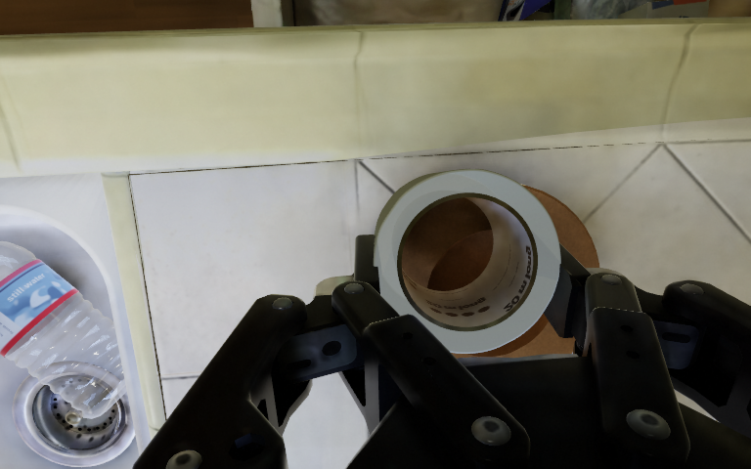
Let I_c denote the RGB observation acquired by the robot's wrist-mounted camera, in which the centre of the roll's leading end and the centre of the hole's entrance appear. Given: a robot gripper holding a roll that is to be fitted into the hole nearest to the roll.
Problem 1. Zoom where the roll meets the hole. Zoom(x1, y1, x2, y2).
zoom(250, 60, 620, 430)
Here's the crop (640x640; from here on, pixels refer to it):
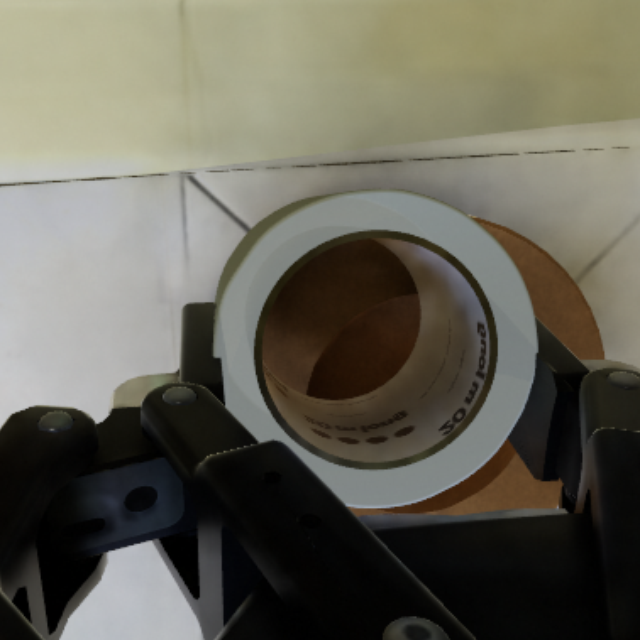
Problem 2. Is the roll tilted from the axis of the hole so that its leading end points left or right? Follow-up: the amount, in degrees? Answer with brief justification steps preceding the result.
Leading end at (335, 317)
30 mm back along its center line: (358, 337)
If it were straight, that would be at (369, 353)
The difference has a component of 11.9 px left
At about 5.0 px/mm, that's 11.9 / 5.0 = 2.4 mm
Its tail end leans asin(2.4 / 30) = 5° that way, so its leading end points right
Answer: right, 5 degrees
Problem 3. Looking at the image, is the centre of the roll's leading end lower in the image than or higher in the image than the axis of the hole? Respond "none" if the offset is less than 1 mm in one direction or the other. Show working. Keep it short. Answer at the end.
Leading end at (335, 317), hole at (419, 406)
Gap along the axis ≈ 5.8 mm
Pushed straight in, it lands at (330, 311)
Its miss has a component of 97.8 px up in the image
Scale that way ≈ 3.91 px/mm
Offset = 97.8 / 3.91 = 25.0 mm
Answer: higher
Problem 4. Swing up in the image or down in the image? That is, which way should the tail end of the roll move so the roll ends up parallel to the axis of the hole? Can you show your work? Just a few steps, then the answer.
Leading end at (335, 317)
30 mm back along its center line: (358, 337)
If it were straight, that would be at (369, 353)
The difference has a component of 16.8 px up in the image
At about 4.89 px/mm, that's 16.8 / 4.89 = 3.4 mm
Its tail end leans asin(3.4 / 30) = 7° that way, so its leading end points down in the image
Answer: down
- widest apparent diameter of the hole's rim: 235 px
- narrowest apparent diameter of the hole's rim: 213 px
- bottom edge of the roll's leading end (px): (333, 436)
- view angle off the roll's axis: 11 degrees
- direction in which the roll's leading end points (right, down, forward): [0.00, -0.11, 0.99]
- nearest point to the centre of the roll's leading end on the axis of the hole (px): (427, 415)
